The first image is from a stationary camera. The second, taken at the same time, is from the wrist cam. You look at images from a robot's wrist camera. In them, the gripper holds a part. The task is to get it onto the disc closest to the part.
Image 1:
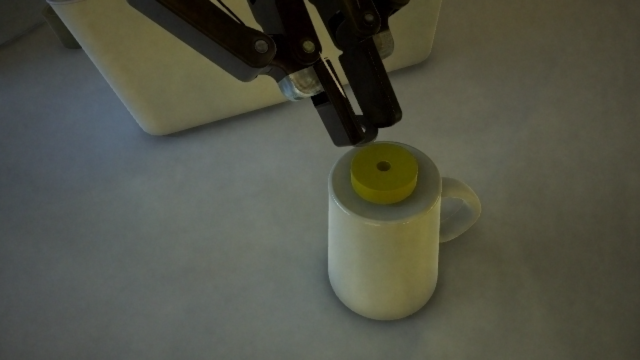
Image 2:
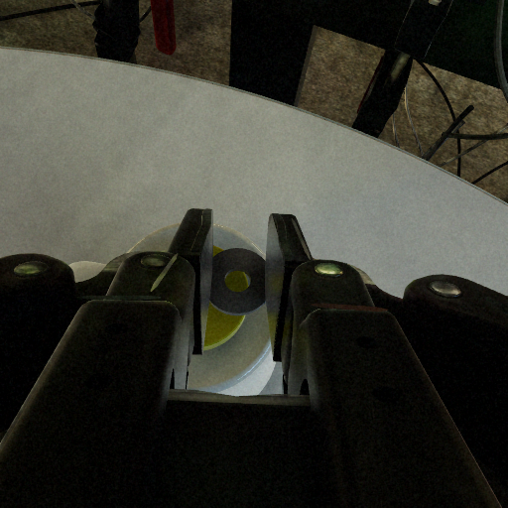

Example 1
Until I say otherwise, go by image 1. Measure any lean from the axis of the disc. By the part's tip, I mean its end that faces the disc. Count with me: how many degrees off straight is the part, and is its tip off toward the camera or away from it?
6 degrees, away from the camera.
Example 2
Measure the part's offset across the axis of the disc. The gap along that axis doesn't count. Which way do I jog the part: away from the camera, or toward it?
away
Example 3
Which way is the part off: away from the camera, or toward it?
toward
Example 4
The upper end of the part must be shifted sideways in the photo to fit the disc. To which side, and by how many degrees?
Left, 4°
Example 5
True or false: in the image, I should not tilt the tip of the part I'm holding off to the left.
True
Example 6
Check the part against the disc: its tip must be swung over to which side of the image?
Right
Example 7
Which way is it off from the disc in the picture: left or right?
Left
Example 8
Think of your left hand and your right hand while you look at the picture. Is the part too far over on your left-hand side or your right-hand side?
It's too far over on the left-hand side.
